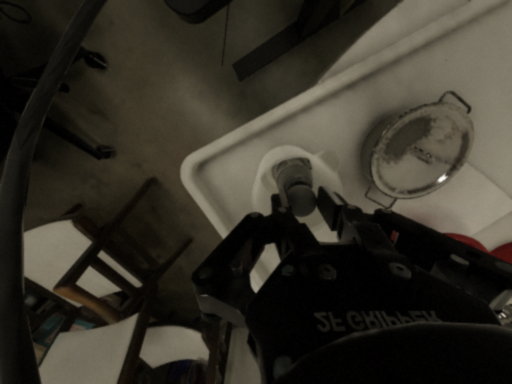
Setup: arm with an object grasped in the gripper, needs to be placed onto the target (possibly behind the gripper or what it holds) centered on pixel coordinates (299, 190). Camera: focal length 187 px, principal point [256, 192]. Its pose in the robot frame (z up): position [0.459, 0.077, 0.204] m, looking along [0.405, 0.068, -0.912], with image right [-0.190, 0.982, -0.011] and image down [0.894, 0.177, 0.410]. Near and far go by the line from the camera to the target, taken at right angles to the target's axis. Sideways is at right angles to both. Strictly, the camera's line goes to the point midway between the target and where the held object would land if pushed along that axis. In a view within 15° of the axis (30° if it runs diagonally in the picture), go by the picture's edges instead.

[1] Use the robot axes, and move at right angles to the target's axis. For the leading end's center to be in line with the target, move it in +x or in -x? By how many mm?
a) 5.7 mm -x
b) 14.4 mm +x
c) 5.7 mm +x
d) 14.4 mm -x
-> a
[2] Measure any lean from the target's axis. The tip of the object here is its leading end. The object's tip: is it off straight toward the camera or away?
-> Away, by 12.6°.
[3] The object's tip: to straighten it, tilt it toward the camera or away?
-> Toward, by 12.6°.
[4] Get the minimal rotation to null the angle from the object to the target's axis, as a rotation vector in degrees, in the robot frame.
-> [-3, 14, 0]
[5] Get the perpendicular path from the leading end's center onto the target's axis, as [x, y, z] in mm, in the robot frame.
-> [-5.7, -0.3, 0.0]
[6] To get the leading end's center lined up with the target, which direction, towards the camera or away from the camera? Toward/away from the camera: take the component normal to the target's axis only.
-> towards
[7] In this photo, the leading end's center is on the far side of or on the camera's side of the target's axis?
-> far side
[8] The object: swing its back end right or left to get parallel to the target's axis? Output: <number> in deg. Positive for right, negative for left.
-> -6.0
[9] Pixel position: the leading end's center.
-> [299, 200]
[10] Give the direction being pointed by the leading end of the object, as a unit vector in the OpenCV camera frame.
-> [0.02, -0.18, 0.98]
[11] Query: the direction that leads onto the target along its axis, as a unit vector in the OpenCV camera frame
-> [0.01, -0.41, 0.91]
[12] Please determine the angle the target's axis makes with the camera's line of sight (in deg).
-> 26.7°
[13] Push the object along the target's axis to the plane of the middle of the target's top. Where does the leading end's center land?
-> [297, 196]
